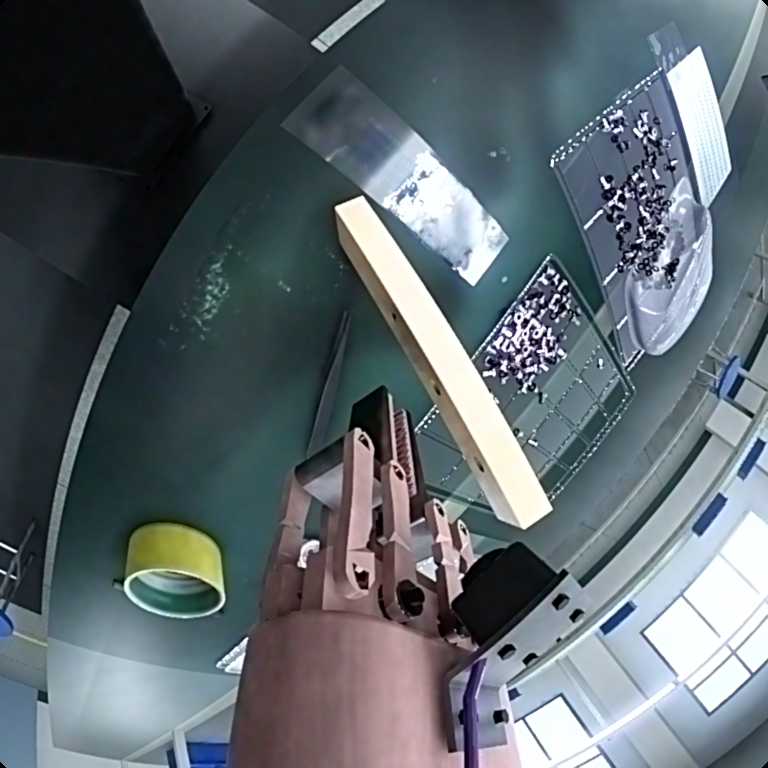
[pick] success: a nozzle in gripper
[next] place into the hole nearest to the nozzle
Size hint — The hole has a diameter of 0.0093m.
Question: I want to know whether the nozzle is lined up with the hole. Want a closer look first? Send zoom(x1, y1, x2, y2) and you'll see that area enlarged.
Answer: zoom(370, 350, 470, 450)
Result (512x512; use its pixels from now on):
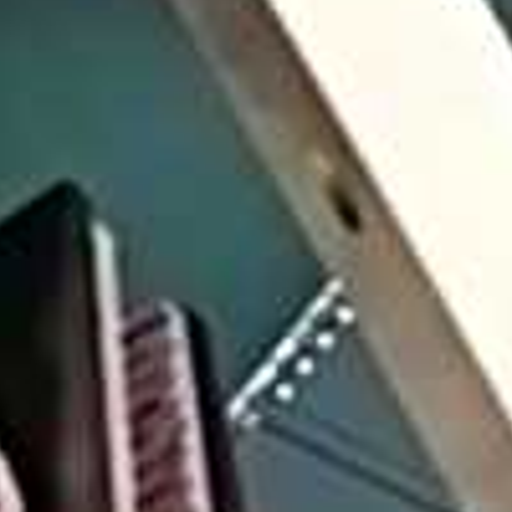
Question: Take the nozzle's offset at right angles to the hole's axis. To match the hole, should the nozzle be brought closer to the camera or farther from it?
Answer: Closer
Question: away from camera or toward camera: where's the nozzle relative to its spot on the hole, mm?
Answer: away from camera, 6.8 mm
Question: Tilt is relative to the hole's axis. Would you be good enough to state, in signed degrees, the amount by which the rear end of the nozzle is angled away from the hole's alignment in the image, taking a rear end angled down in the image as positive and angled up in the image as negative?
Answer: -9°
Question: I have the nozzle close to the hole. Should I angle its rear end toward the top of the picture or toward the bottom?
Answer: Bottom
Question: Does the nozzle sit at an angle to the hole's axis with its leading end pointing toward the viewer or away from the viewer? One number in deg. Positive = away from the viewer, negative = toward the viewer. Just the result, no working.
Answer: -5
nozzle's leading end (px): (118, 313)
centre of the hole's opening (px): (336, 192)
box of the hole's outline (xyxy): [311, 150, 361, 234]
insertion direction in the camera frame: [0.88, -0.46, 0.12]
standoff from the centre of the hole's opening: 23.7 mm
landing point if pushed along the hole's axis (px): (323, 202)
